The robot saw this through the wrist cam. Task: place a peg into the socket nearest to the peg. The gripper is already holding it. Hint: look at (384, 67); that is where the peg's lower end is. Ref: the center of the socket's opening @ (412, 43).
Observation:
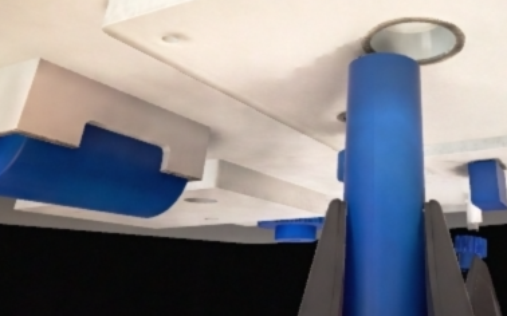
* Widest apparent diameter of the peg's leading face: 73 px
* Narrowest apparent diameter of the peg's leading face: 30 px
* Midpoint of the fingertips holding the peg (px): (387, 214)
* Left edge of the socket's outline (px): (369, 45)
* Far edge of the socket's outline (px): (412, 62)
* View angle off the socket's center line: 62 degrees
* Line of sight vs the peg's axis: 65 degrees
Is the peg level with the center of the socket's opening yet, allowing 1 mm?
No
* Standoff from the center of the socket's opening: 5 mm
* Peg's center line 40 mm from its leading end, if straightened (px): (385, 268)
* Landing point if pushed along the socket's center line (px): (383, 47)
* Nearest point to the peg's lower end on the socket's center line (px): (413, 63)
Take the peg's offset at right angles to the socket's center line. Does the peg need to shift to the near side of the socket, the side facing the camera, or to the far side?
near
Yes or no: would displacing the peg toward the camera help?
Yes
